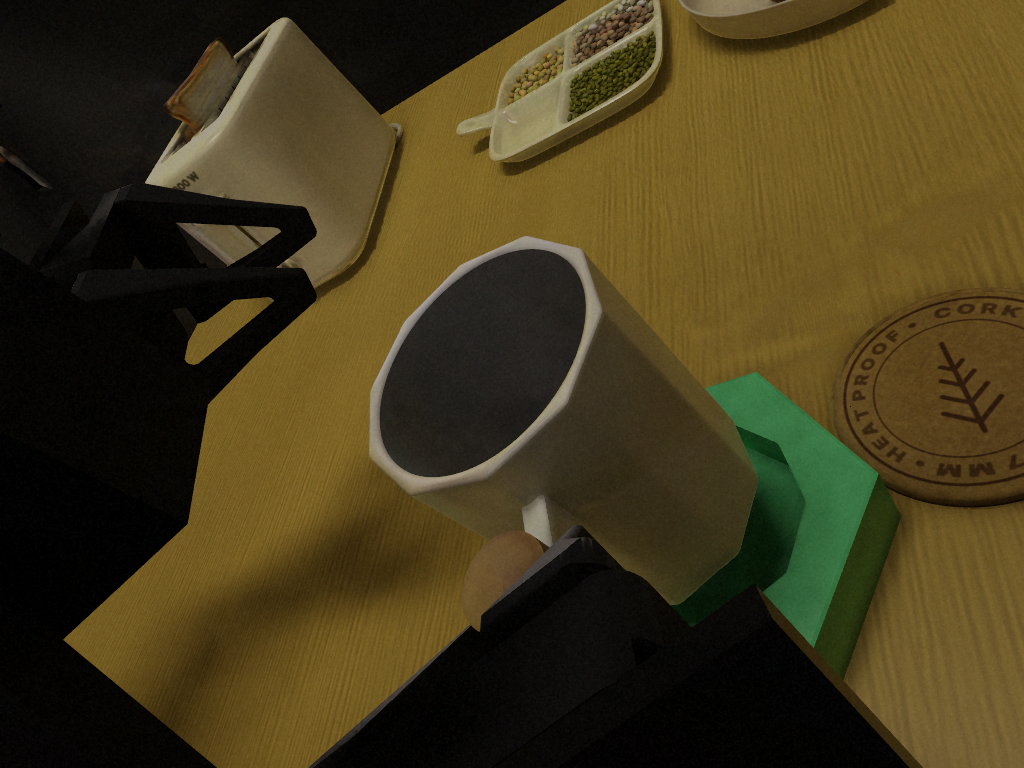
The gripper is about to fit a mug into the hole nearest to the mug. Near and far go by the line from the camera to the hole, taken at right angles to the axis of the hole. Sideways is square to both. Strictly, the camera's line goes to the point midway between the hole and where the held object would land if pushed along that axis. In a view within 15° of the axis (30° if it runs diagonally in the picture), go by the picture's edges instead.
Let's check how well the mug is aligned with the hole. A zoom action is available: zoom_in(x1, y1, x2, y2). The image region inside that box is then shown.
zoom_in(250, 160, 840, 750)
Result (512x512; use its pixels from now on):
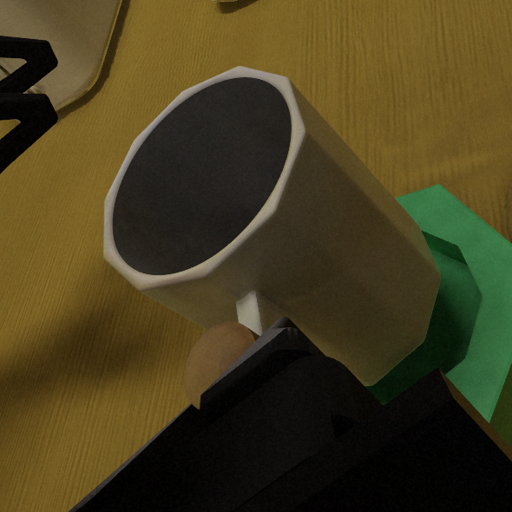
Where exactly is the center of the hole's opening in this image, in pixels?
(381, 309)
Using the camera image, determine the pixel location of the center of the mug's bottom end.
(347, 295)
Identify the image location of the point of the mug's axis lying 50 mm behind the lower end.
(283, 244)
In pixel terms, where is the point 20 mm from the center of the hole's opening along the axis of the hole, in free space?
(362, 289)
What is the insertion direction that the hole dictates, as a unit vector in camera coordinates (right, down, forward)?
[0.56, 0.55, 0.62]
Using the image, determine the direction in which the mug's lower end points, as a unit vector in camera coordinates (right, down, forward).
[0.60, 0.49, 0.64]
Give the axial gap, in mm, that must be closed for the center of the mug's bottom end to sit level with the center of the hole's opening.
25.3 mm
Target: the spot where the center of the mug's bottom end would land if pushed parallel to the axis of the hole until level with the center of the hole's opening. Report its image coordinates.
(372, 320)
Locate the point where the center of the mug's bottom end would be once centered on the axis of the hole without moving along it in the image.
(357, 283)
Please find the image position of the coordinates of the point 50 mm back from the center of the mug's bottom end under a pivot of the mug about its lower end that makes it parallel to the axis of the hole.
(288, 235)
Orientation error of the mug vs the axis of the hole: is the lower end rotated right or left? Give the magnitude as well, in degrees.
Right, 3.9°
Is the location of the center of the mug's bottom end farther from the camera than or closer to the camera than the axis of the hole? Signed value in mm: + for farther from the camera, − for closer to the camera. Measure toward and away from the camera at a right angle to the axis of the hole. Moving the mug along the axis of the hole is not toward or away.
-1.1
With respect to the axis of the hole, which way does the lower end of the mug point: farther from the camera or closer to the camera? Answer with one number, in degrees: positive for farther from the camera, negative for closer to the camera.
+1.8
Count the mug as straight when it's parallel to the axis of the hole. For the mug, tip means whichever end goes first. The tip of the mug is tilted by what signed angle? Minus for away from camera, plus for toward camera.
-1.8°
